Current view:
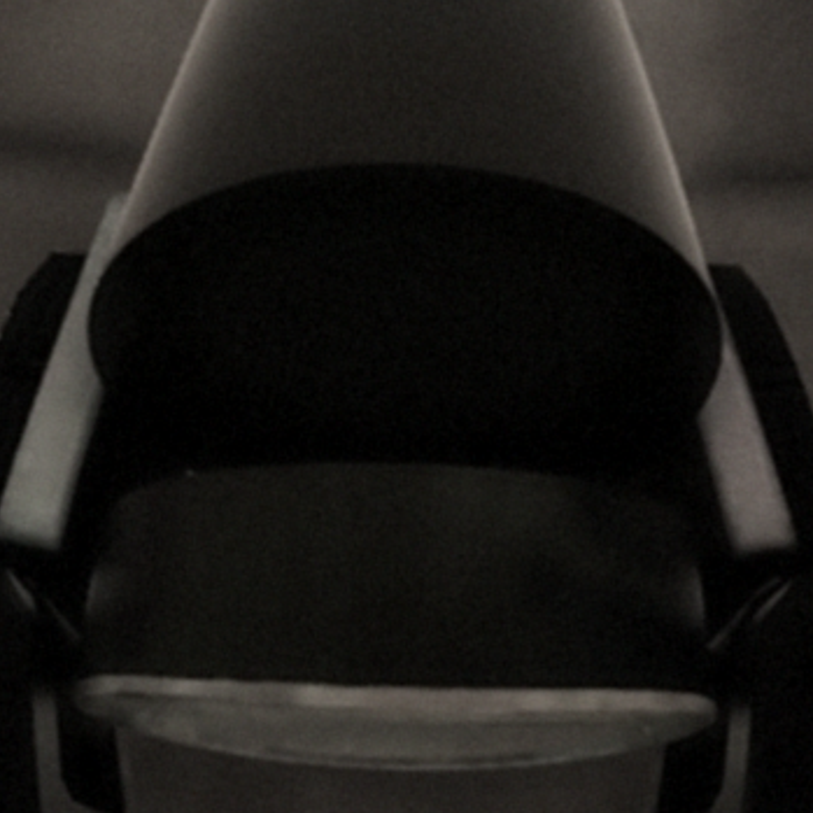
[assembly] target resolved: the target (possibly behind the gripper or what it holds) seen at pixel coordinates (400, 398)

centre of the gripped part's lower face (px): (395, 575)
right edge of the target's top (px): (711, 397)
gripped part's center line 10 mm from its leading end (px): (391, 708)
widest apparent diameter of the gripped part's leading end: 586 px
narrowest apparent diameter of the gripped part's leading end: 172 px
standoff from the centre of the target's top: 0.007 m
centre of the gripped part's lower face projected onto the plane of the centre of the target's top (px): (399, 487)
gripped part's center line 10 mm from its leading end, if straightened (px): (389, 706)
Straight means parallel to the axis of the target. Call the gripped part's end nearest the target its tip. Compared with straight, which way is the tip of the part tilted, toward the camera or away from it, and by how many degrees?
Toward the camera, 4°
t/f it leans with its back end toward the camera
false
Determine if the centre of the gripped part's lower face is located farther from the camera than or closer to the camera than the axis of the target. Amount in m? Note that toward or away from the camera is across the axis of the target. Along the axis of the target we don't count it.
farther, 0.013 m
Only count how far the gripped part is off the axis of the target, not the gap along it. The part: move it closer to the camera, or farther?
Closer
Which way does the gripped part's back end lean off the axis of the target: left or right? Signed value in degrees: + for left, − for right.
-1
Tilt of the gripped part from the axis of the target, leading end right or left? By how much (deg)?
left, 1°
